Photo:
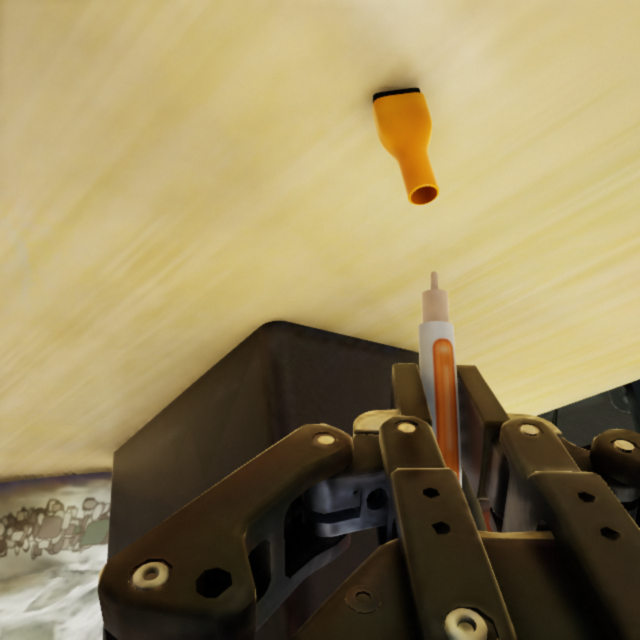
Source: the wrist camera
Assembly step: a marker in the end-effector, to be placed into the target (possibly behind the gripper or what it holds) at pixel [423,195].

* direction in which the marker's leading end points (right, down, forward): [0.03, -0.95, 0.32]
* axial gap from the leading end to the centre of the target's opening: 29 mm
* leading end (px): (434, 271)
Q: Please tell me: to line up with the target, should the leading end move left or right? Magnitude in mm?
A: 3 mm right
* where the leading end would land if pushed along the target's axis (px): (413, 198)
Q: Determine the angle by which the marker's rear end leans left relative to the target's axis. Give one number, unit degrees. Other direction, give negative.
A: 12
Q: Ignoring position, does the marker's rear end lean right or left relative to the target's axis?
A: left
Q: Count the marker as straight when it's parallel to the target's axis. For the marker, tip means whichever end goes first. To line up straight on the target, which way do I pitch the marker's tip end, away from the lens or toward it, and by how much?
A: Away from the lens, 7°
